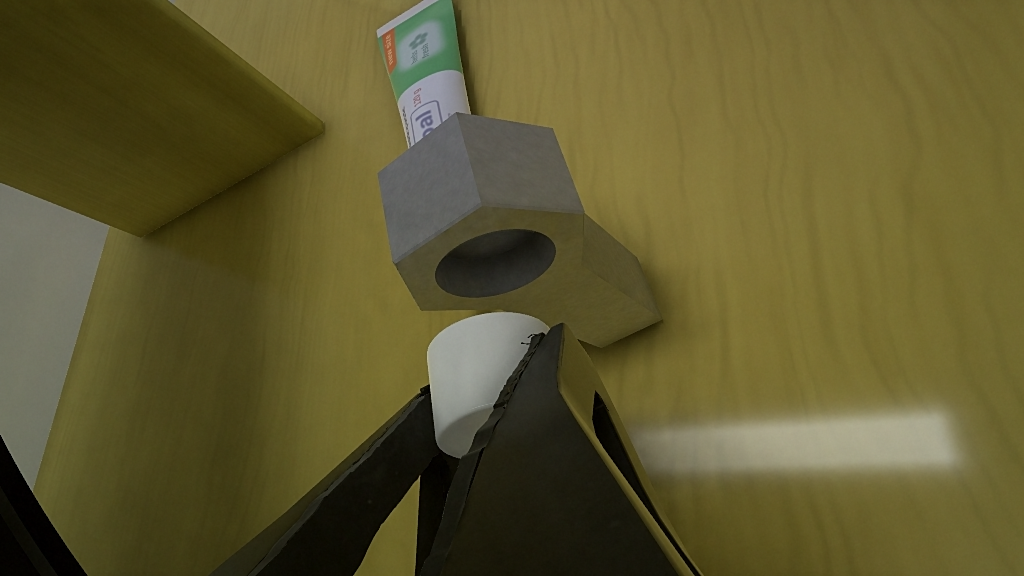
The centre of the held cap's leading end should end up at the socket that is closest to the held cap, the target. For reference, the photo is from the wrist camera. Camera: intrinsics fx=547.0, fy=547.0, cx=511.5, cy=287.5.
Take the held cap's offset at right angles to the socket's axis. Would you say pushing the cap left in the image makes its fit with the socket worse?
Yes

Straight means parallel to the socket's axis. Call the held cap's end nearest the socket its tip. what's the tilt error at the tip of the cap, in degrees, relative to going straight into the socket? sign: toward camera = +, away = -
-10.0°

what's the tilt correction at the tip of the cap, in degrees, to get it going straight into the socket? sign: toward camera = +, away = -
+10.0°

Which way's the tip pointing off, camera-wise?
Away from the camera.

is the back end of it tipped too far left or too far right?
left

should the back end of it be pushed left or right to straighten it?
right
